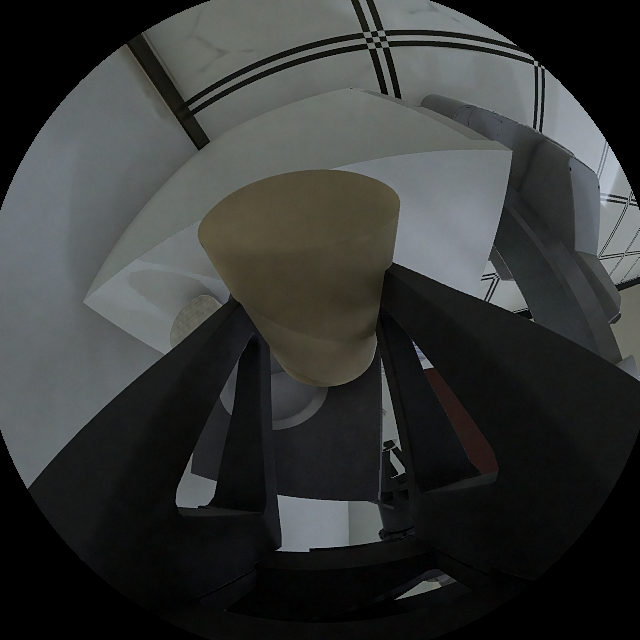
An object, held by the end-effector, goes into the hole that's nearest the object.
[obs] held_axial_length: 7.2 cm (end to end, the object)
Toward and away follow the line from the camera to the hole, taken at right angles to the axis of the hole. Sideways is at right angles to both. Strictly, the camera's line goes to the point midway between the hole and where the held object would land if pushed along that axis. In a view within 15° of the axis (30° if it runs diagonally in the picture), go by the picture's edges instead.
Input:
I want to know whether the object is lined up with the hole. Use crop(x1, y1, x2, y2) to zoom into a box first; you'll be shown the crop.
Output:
crop(160, 100, 500, 440)
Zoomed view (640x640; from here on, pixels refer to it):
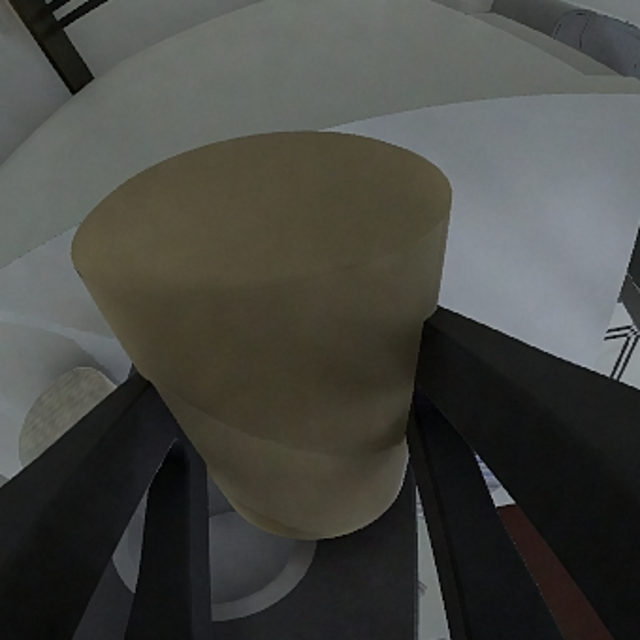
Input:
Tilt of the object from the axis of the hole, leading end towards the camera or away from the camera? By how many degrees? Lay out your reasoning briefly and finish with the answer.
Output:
Leading end at (313, 471)
50 mm back along its center line: (281, 319)
If it were straight, that would be at (289, 326)
The difference has a component of 9.2 px away from the camera
At about 5.47 px/mm, that's 9.2 / 5.47 = 1.7 mm
Its tail end leans asin(1.7 / 50) = 2° that way, so its leading end points towards the camera
=> towards, 2°
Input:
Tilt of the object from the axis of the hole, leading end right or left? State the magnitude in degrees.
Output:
0°
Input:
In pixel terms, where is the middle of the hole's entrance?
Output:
(207, 534)
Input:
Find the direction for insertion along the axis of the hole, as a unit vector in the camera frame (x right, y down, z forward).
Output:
[0.09, 0.51, 0.85]
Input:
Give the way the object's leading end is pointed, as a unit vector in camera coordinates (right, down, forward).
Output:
[0.11, 0.53, 0.84]
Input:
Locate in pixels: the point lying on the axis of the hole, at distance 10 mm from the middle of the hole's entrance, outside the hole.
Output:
(194, 522)
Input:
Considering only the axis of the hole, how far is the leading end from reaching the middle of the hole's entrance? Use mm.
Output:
8.4 mm
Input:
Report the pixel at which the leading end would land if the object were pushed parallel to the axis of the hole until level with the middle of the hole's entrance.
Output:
(315, 484)
